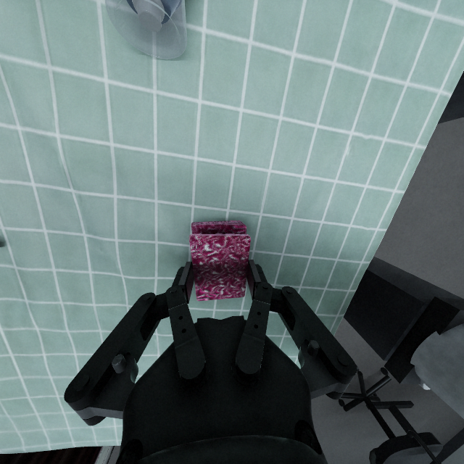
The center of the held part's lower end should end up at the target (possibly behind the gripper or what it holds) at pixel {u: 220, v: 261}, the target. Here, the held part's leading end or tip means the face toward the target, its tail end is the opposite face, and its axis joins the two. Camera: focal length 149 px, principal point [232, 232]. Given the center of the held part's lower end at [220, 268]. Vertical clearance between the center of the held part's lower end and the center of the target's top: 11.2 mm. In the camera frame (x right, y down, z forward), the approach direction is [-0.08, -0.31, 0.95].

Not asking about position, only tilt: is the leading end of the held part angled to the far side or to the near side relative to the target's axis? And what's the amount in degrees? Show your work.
If it were straight, the held part would be seen about 32° from end-on
It's seen about 42° from end-on
Its tail end leans 42 - 32 = 10° to the far side, so its leading end points to the near side
Answer: Near side, 10°

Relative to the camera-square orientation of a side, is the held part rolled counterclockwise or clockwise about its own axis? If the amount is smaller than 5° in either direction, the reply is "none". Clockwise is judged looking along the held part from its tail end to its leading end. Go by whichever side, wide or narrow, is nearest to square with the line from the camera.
none
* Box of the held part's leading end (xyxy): [189, 233, 248, 296]
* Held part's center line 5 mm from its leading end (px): [220, 271]
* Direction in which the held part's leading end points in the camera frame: [-0.07, -0.47, 0.88]
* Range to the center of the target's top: 17.7 cm
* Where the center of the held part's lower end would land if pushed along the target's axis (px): [220, 263]
